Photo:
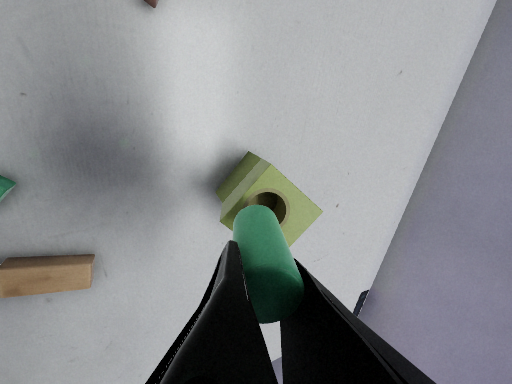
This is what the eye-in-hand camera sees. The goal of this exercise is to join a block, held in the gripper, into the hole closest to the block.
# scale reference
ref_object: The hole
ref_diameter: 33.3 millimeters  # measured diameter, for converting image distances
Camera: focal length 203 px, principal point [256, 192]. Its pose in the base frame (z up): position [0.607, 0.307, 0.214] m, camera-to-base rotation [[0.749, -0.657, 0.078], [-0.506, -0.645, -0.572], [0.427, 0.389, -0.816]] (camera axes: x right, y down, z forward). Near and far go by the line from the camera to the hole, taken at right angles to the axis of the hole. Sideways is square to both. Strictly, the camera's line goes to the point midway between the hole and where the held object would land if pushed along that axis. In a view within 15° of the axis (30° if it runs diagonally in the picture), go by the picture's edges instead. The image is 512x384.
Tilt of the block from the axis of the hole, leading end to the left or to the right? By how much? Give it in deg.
3° right

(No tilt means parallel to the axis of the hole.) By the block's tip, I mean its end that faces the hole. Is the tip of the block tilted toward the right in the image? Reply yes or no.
yes

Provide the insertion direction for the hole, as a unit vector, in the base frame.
[0.15, -0.34, -0.93]

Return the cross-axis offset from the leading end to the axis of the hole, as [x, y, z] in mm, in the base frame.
[9.1, -7.0, 4.0]

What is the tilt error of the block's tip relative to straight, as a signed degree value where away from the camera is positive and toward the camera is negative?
-4°

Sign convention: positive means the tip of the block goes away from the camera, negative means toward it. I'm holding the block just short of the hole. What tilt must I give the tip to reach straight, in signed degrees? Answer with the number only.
4

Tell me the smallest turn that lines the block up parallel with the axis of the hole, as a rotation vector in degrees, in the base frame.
[-3, 4, -2]

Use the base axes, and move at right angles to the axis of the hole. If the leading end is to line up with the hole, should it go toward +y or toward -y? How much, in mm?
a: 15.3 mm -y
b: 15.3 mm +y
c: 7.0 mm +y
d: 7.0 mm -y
d

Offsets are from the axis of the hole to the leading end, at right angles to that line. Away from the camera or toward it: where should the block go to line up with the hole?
Away from it

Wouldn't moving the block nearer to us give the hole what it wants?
No
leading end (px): [255, 224]
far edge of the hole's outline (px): [273, 228]
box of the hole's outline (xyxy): [246, 192, 286, 230]
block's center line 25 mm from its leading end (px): [258, 245]
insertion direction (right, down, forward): [-0.11, -0.24, 0.96]
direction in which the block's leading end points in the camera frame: [-0.08, -0.32, 0.94]
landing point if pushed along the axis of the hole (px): [251, 211]
